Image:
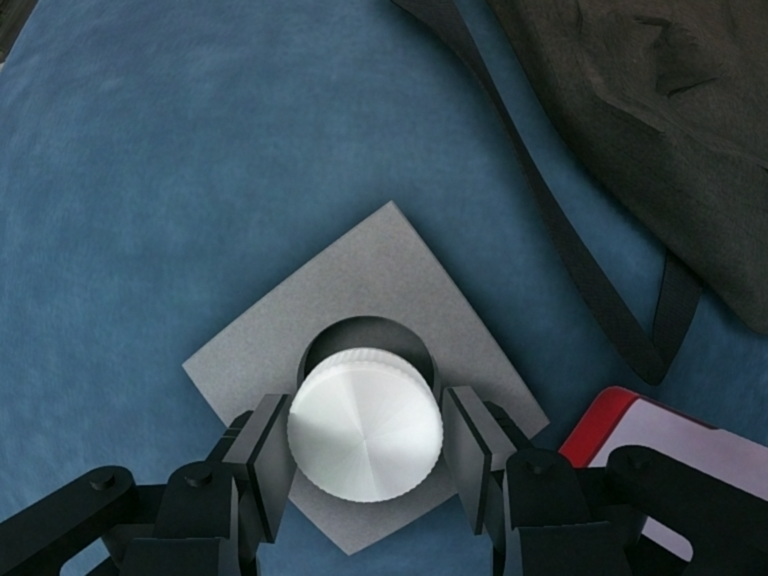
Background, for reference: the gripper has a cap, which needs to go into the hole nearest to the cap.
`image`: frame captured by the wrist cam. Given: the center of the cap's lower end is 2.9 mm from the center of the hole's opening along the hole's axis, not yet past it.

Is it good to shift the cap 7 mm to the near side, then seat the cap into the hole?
Yes. It's already straight, so go ahead.
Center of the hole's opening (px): [368, 388]
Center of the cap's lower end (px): [366, 414]
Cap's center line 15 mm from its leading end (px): [365, 433]
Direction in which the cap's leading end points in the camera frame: [-0.04, -0.01, 1.00]
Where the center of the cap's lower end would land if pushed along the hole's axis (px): [366, 410]
